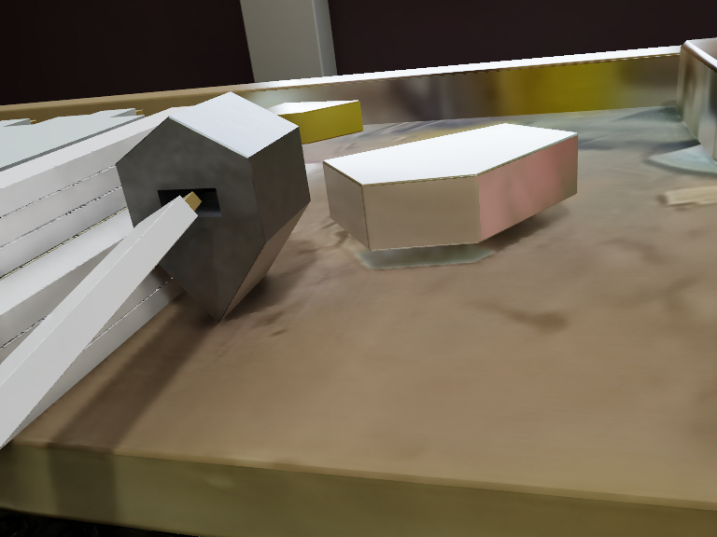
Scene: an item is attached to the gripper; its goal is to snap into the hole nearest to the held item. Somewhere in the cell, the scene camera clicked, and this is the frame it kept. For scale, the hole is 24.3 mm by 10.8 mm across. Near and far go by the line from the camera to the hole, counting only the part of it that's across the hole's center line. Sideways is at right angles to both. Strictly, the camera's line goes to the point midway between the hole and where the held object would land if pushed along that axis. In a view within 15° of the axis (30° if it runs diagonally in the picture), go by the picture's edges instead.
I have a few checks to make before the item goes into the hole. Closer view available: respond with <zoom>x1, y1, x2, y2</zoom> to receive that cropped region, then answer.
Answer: <zoom>0, 180, 290, 470</zoom>
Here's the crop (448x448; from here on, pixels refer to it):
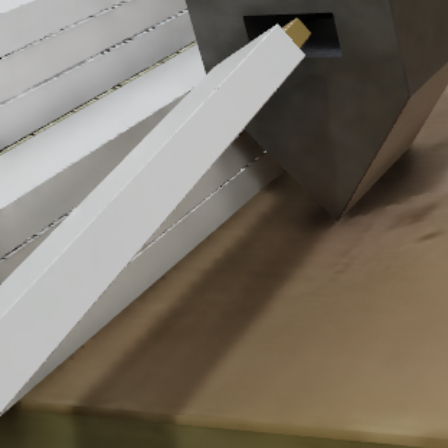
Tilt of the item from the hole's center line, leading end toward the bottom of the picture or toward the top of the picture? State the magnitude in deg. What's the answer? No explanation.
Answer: up, 10°
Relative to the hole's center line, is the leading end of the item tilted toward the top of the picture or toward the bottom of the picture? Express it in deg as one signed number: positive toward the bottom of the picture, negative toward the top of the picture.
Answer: -10
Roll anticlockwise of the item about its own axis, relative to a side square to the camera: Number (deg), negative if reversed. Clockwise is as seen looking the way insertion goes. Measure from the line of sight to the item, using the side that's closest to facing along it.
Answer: -10
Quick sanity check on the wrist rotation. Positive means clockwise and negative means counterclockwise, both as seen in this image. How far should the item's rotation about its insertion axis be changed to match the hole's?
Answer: 27°
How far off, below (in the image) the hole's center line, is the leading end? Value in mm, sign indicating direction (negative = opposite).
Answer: -0.4
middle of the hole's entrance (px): (292, 36)
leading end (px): (272, 46)
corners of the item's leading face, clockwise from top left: (234, 59), (297, 16), (312, 33), (249, 75)
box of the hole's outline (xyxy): [242, 12, 342, 58]
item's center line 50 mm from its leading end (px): (153, 177)
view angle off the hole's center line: 37°
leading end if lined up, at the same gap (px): (273, 47)
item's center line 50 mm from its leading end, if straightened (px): (130, 138)
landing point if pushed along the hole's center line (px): (290, 35)
